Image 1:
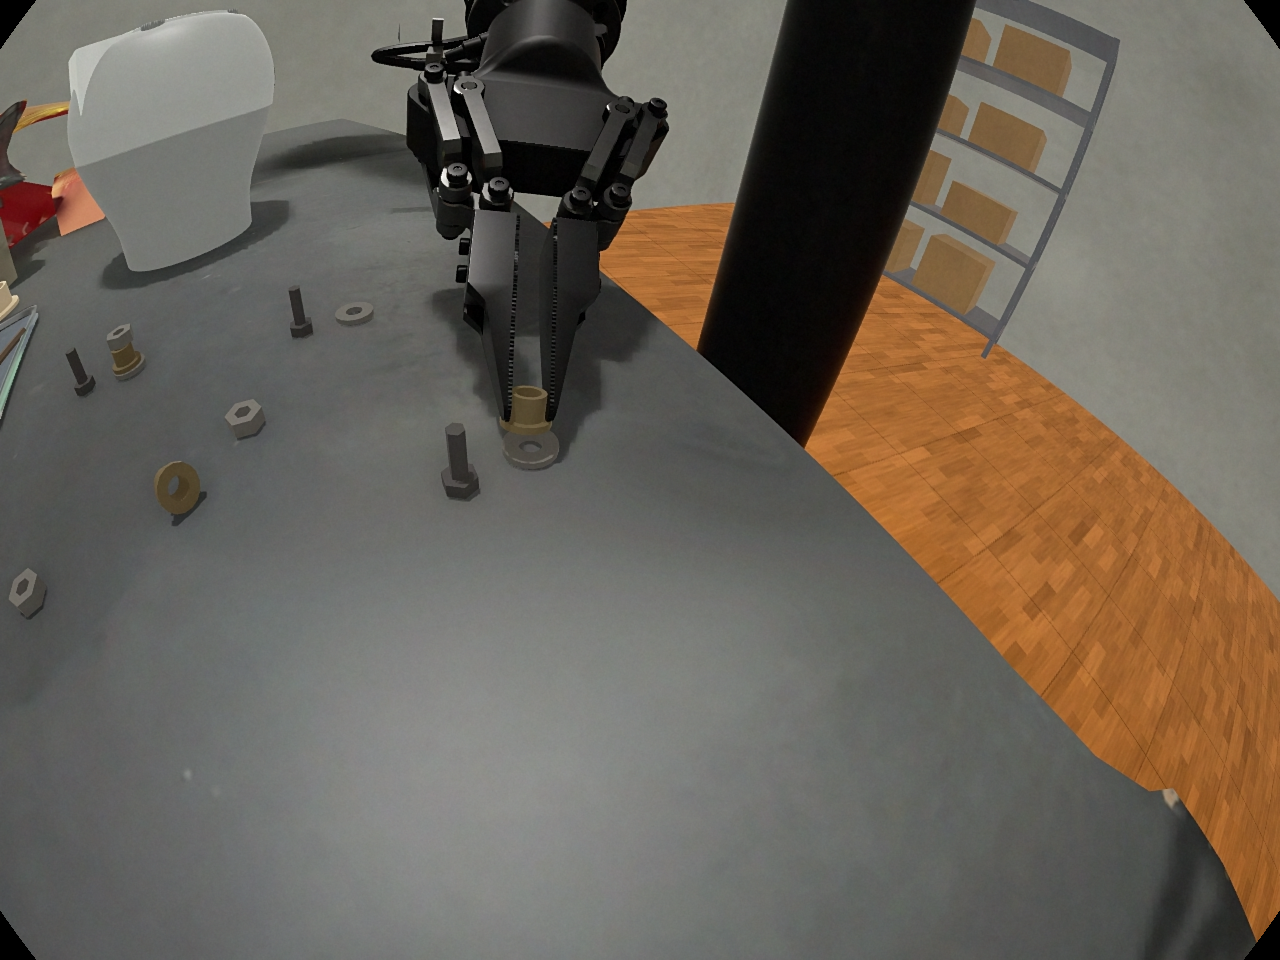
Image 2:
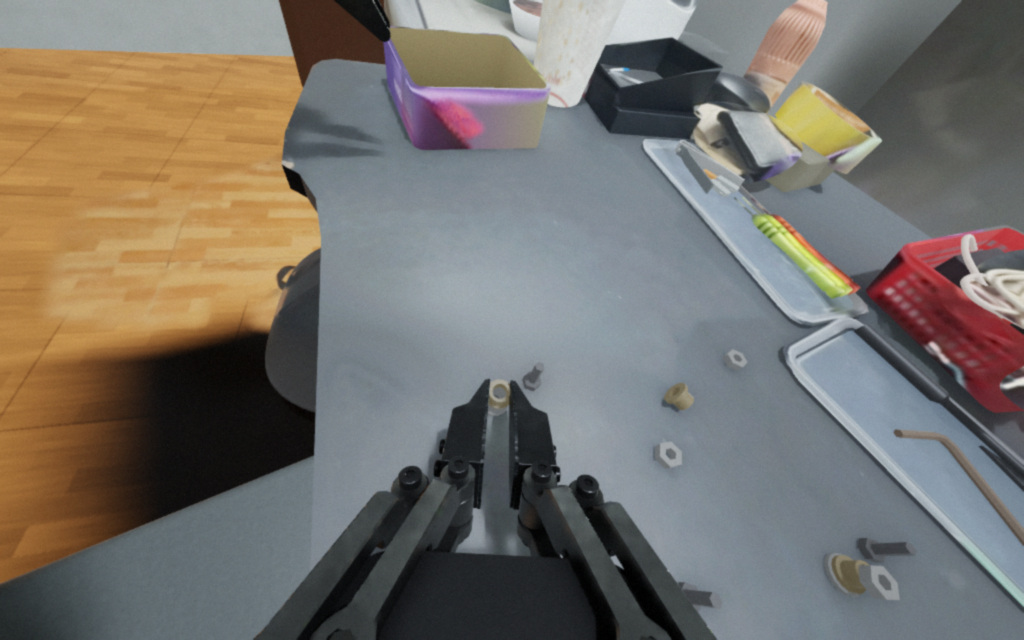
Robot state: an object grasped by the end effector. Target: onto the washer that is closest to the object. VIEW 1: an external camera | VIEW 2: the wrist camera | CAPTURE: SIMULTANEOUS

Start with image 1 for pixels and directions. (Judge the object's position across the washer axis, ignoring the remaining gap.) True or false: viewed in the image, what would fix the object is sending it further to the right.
True

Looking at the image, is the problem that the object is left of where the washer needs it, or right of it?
It's left of it.

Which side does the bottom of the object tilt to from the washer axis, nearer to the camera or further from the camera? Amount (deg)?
nearer, 15°

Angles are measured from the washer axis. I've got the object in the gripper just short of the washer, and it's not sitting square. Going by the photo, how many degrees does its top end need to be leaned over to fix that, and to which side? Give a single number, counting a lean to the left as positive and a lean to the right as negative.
3°

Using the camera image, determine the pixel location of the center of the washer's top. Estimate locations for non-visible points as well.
[530, 443]

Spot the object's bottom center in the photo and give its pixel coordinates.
[525, 423]

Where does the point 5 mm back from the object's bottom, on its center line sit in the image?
[527, 406]

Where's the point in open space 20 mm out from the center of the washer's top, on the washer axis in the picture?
[533, 384]

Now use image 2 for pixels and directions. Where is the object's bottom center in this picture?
[499, 394]

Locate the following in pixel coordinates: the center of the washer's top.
[493, 399]

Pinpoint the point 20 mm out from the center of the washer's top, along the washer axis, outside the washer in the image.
[500, 382]

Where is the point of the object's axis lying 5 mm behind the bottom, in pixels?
[499, 392]

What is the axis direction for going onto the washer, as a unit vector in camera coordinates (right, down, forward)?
[-0.19, 0.58, 0.80]

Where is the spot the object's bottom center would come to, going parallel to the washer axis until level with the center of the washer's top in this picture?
[496, 399]

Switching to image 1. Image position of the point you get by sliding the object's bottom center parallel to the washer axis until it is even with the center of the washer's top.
[524, 443]
